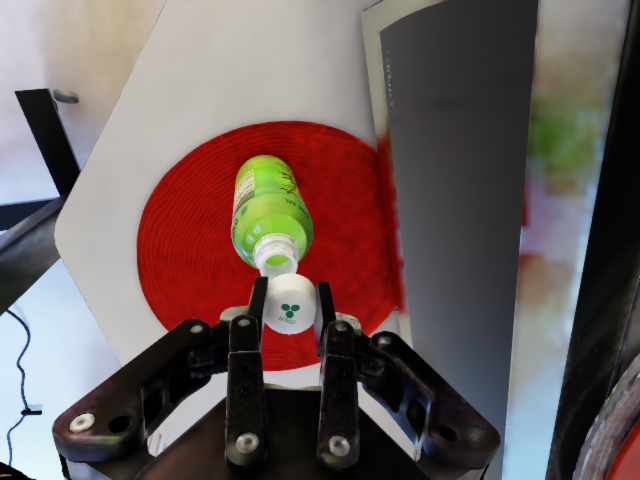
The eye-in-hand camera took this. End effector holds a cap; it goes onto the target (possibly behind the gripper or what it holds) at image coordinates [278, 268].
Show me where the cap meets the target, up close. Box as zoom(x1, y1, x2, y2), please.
zoom(240, 230, 340, 330)
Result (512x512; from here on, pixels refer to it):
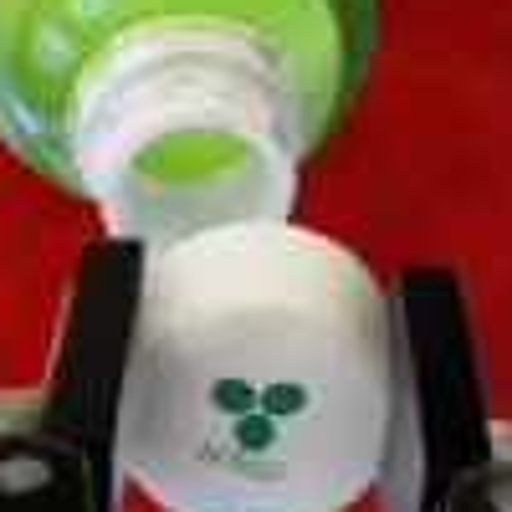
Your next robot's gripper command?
Swing the cap's back end 6.7° to the right, pivoting on its leading end. Move the cap 4.4 mm to the left and 1.0 mm away from the viewer. Then push it straight on.
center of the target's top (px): (197, 197)
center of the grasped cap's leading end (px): (258, 332)
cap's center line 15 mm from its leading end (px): (256, 412)
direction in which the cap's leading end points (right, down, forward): [-0.07, -0.42, 0.91]
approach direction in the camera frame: [-0.18, -0.43, 0.88]
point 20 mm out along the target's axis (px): (210, 280)
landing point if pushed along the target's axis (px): (230, 184)
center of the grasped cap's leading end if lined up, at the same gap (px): (221, 347)
